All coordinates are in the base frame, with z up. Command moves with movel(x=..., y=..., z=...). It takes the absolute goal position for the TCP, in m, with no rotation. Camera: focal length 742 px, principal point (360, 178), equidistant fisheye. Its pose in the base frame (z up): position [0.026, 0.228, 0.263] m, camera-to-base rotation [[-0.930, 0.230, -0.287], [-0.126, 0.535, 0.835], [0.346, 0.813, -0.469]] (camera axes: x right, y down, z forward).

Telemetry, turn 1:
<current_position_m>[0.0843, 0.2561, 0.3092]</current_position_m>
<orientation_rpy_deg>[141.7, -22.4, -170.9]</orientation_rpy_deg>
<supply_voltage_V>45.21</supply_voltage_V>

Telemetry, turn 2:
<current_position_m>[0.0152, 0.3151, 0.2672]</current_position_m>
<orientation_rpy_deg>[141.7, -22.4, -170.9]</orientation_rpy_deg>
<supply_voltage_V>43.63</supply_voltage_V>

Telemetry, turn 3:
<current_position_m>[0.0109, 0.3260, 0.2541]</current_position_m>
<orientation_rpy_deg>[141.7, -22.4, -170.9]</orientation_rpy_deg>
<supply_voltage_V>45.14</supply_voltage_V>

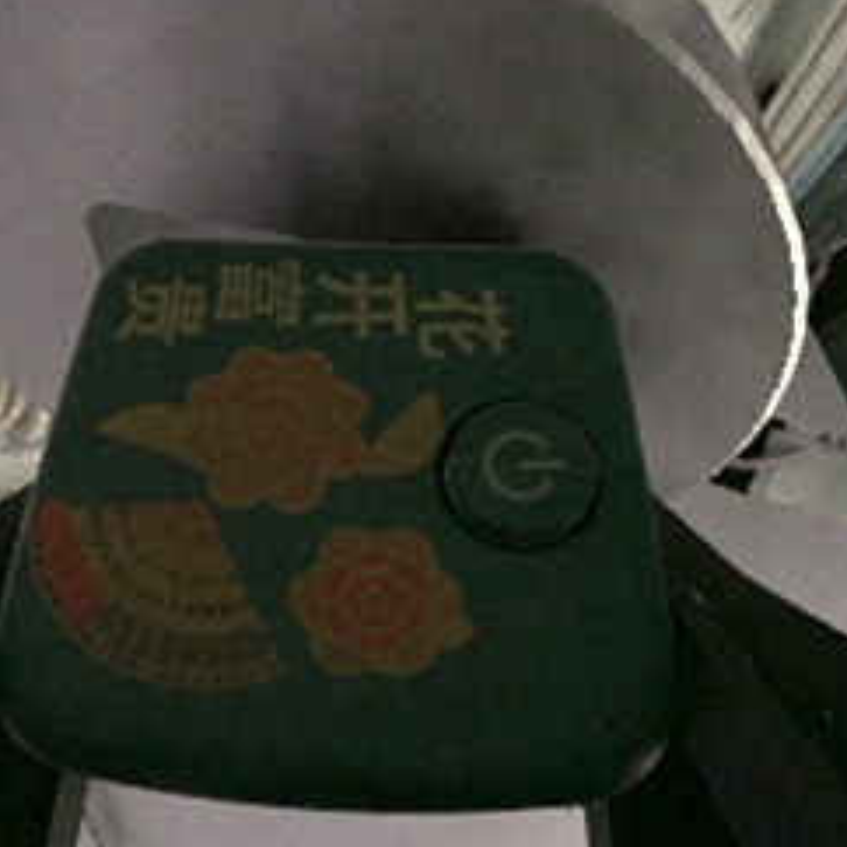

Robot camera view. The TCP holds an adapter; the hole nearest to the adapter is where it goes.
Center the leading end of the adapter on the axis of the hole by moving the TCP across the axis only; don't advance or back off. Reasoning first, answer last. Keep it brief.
Now at [0.0109, 0.3260, 0.2541]
Move by [0.0092, 0.0122, -0.0027]
x: 0.0109 + 0.0092 = 0.0201
y: 0.3260 + 0.0122 = 0.3382
z: 0.2541 - 0.0027 = 0.2514
=> movel(x=0.0201, y=0.3382, z=0.2514)
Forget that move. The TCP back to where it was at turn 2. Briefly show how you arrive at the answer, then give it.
Now at [0.0109, 0.3260, 0.2541]
Move by [0.0043, -0.0109, 0.0131]
x: 0.0109 + 0.0043 = 0.0152
y: 0.3260 - 0.0109 = 0.3151
z: 0.2541 + 0.0131 = 0.2672
=> movel(x=0.0152, y=0.3151, z=0.2672)
